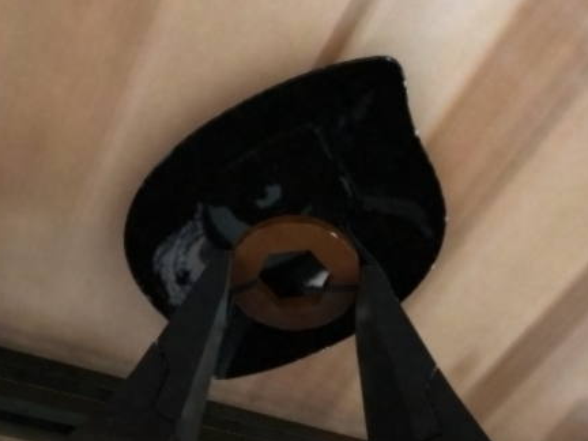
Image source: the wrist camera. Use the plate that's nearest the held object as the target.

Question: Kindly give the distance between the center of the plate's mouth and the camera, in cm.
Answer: 14.4 cm

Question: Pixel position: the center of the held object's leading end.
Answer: [293, 270]

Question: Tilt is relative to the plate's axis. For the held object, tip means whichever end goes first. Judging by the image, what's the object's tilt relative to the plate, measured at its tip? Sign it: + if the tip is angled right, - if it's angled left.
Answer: 9°

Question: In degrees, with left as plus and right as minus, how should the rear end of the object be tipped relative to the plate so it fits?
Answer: -9°

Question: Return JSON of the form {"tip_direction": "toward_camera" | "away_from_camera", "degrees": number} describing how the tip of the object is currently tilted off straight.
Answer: {"tip_direction": "away_from_camera", "degrees": 2}

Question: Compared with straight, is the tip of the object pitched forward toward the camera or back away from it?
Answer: The tip is pitched back away from the camera.

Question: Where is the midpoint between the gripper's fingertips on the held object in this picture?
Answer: [293, 269]

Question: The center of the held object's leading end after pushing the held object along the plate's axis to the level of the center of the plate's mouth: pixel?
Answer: [291, 262]

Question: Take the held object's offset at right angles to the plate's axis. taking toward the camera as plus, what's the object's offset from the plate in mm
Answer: -7 mm

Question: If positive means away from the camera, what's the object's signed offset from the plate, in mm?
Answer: +7 mm

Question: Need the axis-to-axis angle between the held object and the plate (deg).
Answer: 9 deg
